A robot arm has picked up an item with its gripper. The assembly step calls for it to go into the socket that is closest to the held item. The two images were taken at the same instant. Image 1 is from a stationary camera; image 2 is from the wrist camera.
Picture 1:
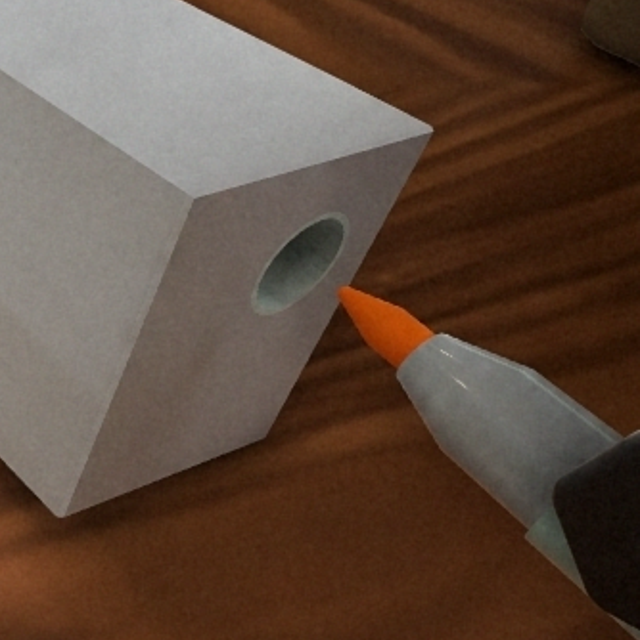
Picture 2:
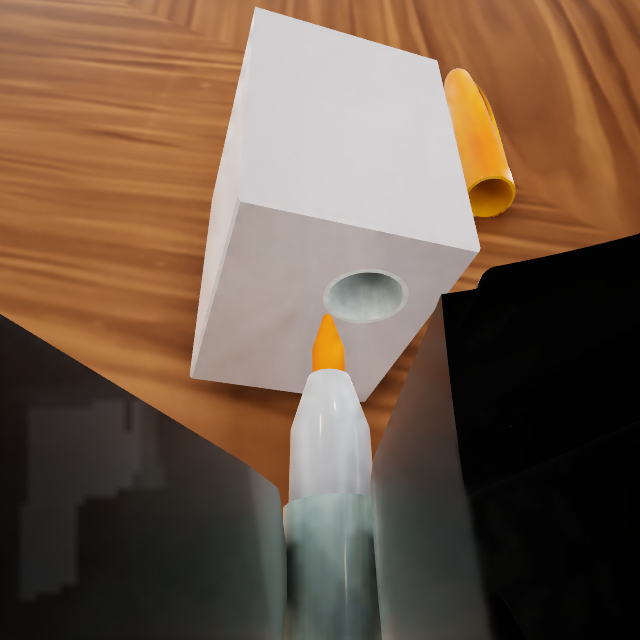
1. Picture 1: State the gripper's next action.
Tilt the item's rear end 6° toward the top of the picture and 7° toward the viewer, pivoting on its leading end. Shift the item 10.0 mm away from the viewer. Then push it straight in.
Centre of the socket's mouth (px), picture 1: [300, 265]
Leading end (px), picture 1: [338, 287]
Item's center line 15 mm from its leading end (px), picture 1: [471, 397]
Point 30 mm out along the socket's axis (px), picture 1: [573, 445]
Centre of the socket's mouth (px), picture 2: [365, 297]
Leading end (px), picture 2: [327, 313]
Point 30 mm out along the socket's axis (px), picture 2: [379, 482]
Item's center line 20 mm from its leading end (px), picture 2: [329, 458]
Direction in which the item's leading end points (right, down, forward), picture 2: [-0.01, -0.89, 0.45]
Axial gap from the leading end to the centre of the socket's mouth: 8.8 mm
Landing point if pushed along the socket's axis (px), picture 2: [326, 265]
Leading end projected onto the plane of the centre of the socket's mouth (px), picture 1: [266, 240]
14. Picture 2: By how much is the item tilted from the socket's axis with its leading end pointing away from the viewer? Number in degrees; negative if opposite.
-9
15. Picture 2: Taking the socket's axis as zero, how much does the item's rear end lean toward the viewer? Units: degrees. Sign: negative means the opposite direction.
-9
